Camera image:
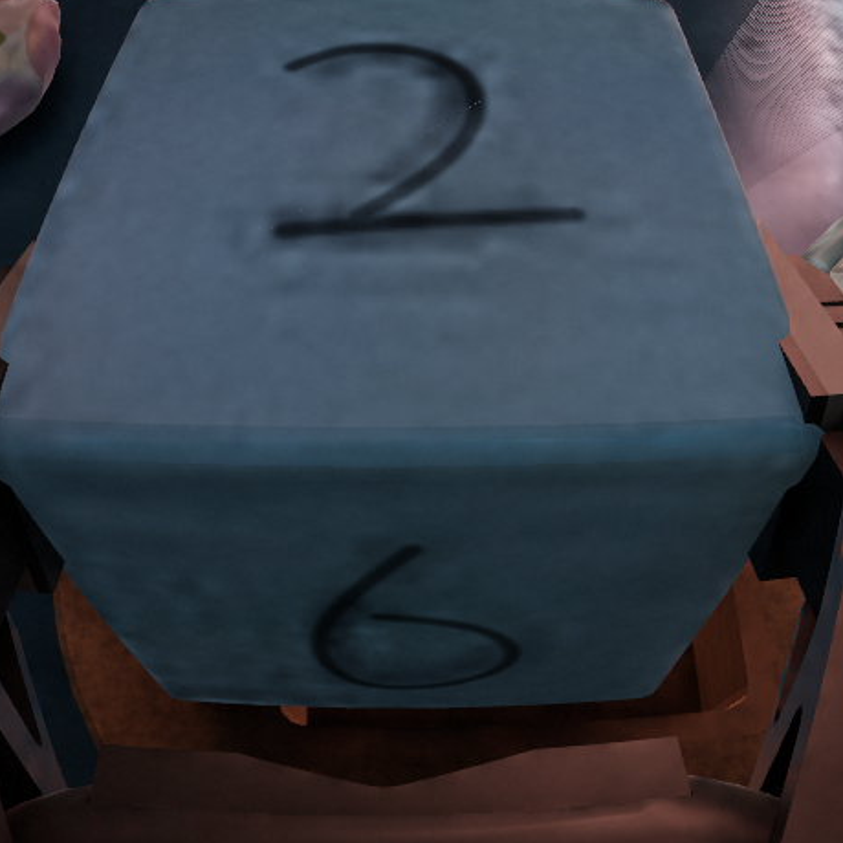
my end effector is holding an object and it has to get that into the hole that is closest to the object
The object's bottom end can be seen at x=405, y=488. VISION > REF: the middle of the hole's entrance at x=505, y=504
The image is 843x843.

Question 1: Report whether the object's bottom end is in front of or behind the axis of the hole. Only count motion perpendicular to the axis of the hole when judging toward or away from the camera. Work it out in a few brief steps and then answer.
Leading end at x=405, y=488, hole at x=505, y=504
Gap along the axis ≈ 8.1 mm
Pushed straight in, it lands at x=407, y=508
Its miss has a component of 7.3 px toward the viewer
Scale that way ≈ 5.58 px/mm
Offset = 7.3 / 5.58 = 1.3 mm
=> in front
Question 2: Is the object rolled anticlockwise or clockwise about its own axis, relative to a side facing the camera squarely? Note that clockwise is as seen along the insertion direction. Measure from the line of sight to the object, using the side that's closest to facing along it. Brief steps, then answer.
Across its leading end, its midline runs from x=188, y=486 to x=624, y=482
Square to the camera, that would run from x=187, y=495 to x=622, y=473
So it's rolled about 3° clockwise
=> clockwise
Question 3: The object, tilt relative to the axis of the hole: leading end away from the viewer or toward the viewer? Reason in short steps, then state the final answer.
If it were straight, the object would be seen about 24° from end-on
It's seen about 30° from end-on
Its tail end leans 30 - 24 = 6° away from the viewer, so its leading end points toward the viewer
=> toward
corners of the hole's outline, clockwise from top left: x=300, y=318, x=684, y=315, x=751, y=705, x=277, y=727
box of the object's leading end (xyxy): [163, 311, 657, 704]
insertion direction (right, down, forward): [-0.07, 0.61, 0.79]
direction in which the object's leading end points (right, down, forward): [-0.07, 0.69, 0.72]
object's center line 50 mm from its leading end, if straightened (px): x=389, y=304
